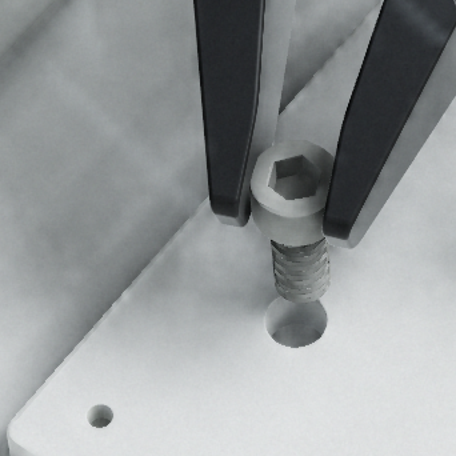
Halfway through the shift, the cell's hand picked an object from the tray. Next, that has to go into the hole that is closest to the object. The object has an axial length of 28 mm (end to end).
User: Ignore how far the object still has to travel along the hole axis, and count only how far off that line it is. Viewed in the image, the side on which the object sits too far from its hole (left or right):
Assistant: Right

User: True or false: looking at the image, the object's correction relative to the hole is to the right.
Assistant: False

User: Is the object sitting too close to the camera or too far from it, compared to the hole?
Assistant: Too far

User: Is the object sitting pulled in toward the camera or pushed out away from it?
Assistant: Pushed out away from the camera, 4 mm.
